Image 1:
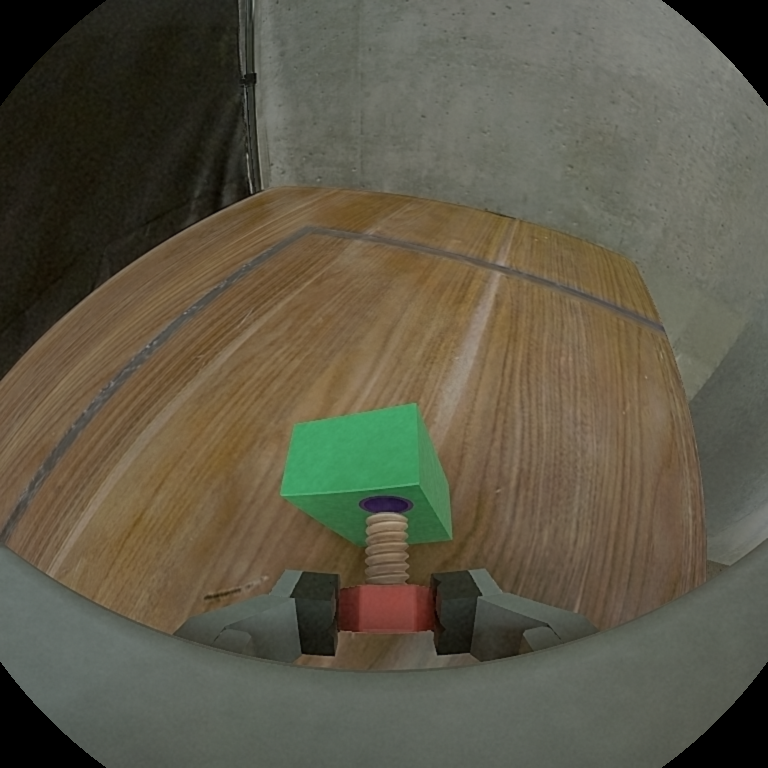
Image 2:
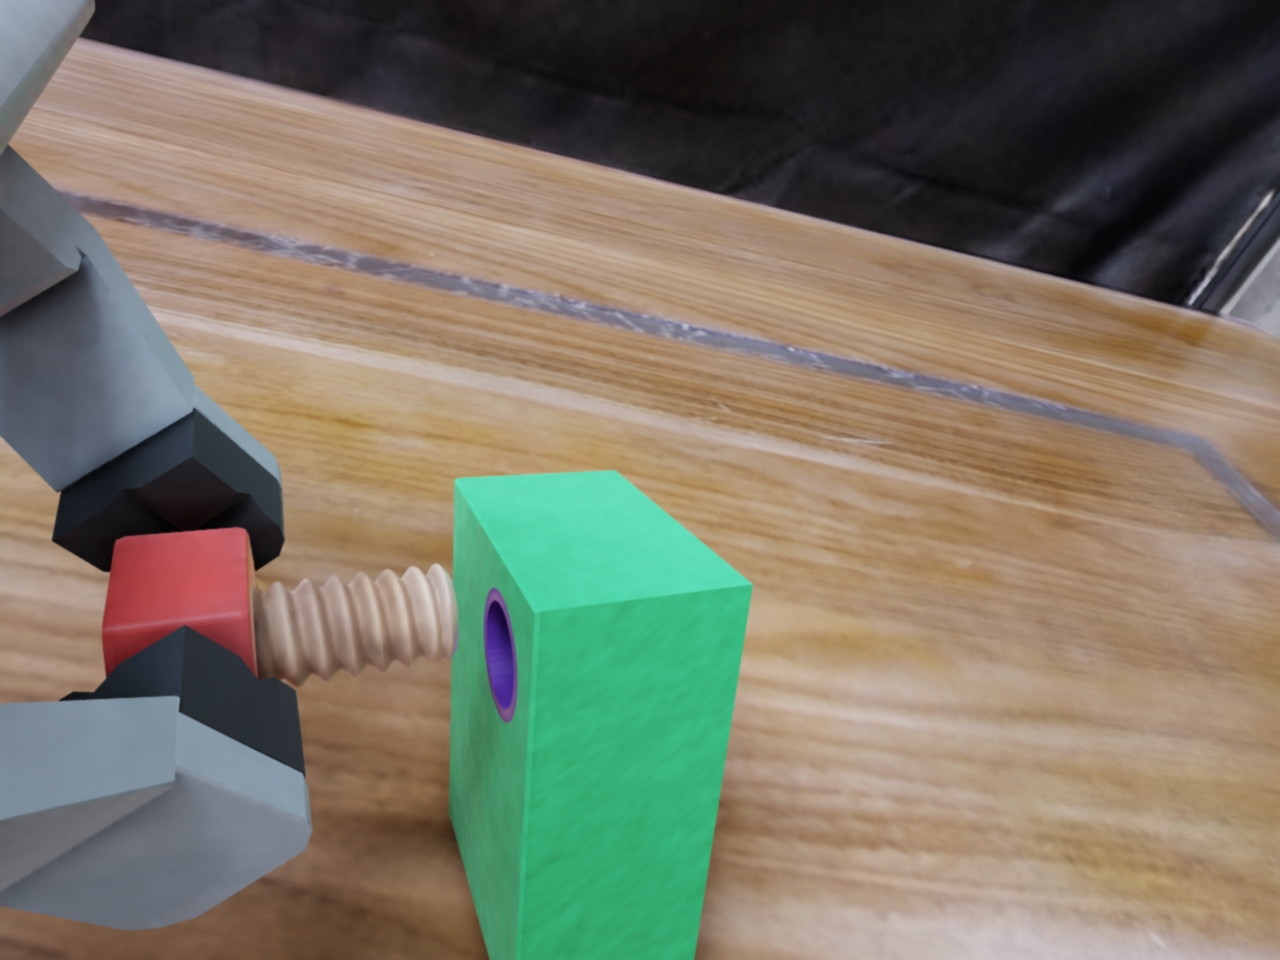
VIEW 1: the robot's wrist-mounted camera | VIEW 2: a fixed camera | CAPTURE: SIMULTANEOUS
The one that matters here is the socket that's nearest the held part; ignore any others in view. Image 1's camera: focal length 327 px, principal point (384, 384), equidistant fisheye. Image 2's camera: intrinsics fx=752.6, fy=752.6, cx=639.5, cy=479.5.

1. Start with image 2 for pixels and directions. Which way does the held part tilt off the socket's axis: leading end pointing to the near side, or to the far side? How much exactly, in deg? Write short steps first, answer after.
If it were straight, the held part would be seen about 80° from end-on
It's seen about 79° from end-on
Its tail end leans 80 - 79 = 1° to the near side, so its leading end points to the far side
Answer: Far side, 1 degree

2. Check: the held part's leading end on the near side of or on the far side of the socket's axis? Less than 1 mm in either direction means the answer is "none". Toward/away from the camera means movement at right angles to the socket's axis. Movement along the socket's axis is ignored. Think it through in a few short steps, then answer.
Image 2: leading end at (449, 611), socket at (499, 654)
Image 1: leading end at (386, 517), socket at (386, 505)
Let g be the gap along the axis, d the offset away from image 2's camera, and s the offset downward in image 2
s ≈ -6.2 mm
In image 2 it looks 5.4 mm out along the axis: 0.97 g + 0.23 d + 0.01 s = 5.4
In image 1 it looks 0.3 mm across the axis (right is positive): -0.65 d + 0.76 s = 0.3
Solving: g = 7.5 mm, d = -7.7 mm
Answer: Near side

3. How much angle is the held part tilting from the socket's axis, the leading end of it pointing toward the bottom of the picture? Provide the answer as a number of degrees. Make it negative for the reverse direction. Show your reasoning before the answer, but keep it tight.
Leading end at (449, 611)
30 mm back along its center line: (166, 651)
If it were straight, that would be at (167, 646)
The difference has a component of 5.6 px toward the bottom of the picture
At about 9.48 px/mm, that's 5.6 / 9.48 = 0.6 mm
Its tail end leans asin(0.6 / 30) = 1° that way, so its leading end points toward the top of the picture
Answer: -1
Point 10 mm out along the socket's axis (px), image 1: (385, 534)
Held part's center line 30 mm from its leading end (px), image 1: (387, 619)
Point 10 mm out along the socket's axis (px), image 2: (423, 665)
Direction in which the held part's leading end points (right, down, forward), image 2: [0.90, -0.07, 0.44]
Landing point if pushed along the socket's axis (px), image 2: (508, 604)
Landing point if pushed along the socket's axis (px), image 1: (387, 494)
